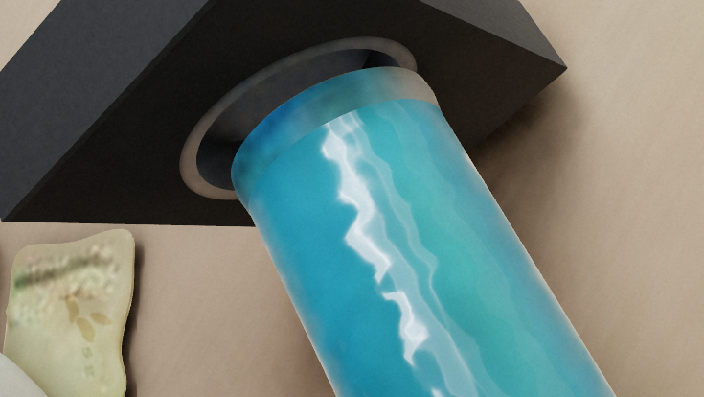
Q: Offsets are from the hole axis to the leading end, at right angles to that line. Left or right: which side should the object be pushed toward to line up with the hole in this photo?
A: left
